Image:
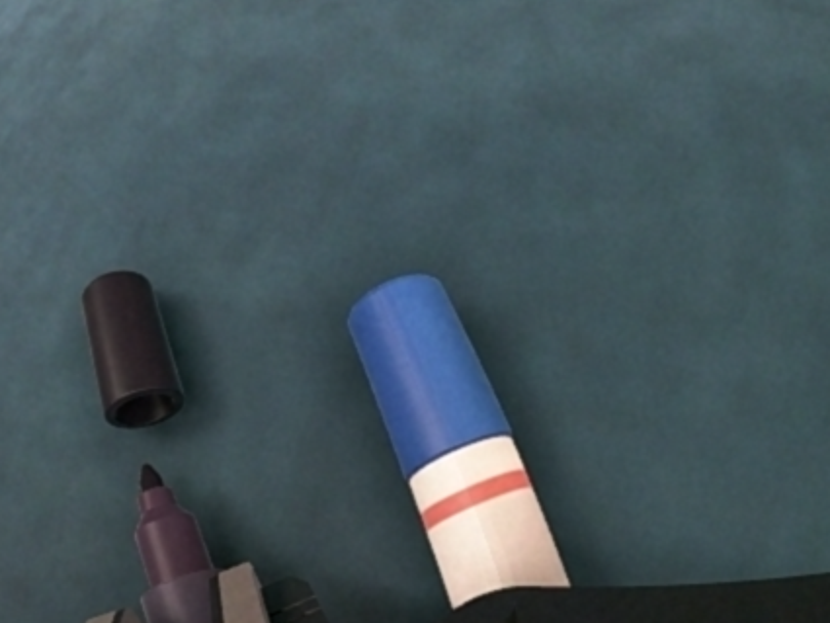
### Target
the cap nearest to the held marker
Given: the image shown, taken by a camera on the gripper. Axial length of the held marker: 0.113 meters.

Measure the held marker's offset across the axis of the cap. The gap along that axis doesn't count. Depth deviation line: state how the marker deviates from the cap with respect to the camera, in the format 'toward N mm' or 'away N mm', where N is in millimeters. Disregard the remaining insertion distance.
toward 3.3 mm
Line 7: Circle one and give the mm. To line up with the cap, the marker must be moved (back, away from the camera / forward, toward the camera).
Back, away from the camera, 3.3 mm
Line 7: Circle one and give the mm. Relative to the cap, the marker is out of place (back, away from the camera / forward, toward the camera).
Forward, toward the camera, 3.3 mm
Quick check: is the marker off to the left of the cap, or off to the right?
It's off to the left.
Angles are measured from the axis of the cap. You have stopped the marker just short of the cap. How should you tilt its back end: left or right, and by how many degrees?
Left, 3°
